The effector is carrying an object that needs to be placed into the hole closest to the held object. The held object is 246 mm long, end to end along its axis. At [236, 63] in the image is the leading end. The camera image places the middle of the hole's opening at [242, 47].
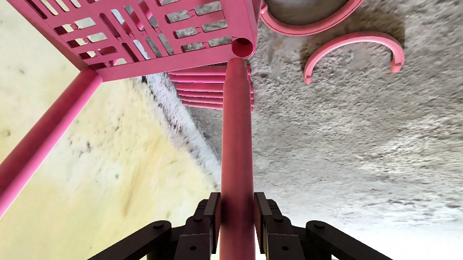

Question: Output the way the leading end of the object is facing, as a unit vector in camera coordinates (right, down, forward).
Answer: [0.01, -0.93, 0.37]
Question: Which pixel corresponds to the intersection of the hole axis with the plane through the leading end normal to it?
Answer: [240, 58]
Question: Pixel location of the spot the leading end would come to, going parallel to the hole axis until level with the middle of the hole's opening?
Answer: [239, 53]
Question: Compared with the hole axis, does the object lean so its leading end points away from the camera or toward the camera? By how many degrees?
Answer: Toward, 12 degrees
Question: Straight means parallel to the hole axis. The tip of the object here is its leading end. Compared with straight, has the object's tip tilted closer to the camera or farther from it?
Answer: Closer to the camera.
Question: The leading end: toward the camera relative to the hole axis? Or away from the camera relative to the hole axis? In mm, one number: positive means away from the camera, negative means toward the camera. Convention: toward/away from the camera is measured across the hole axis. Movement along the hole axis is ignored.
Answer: 7.2
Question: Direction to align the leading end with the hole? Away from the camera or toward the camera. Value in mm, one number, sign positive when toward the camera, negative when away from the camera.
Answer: 7.2
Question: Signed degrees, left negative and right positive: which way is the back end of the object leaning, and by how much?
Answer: +10°
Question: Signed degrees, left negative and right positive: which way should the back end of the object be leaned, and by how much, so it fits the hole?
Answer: -10°
